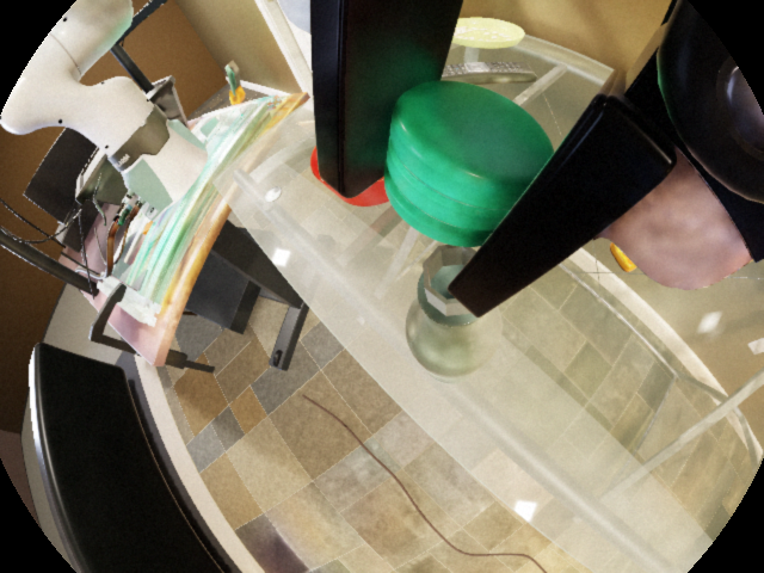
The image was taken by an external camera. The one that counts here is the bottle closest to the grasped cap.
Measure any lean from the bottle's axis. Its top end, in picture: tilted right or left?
right
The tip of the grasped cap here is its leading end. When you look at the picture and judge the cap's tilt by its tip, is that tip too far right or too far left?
The tip is too far left.
